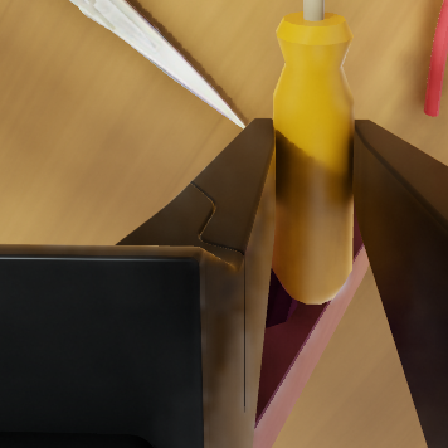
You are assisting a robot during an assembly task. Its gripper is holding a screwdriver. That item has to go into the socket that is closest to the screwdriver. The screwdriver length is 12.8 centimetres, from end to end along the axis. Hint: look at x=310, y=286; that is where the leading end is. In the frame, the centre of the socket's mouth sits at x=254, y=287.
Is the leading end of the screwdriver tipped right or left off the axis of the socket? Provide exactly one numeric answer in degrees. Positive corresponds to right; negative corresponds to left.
+13
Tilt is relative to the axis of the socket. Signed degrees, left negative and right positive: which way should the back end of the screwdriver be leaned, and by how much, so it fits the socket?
+13°
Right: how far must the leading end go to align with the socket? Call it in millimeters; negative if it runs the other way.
-11
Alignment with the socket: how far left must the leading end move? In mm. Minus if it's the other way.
+11
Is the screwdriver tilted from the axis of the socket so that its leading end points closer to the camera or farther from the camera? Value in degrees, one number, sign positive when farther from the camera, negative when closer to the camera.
0
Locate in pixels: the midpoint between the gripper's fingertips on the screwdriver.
x=303, y=143
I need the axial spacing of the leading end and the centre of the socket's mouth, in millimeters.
5
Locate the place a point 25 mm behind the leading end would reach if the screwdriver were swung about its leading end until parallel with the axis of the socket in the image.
x=340, y=184
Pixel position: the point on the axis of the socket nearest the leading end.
x=259, y=269
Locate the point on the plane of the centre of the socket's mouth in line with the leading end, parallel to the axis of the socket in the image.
x=305, y=304
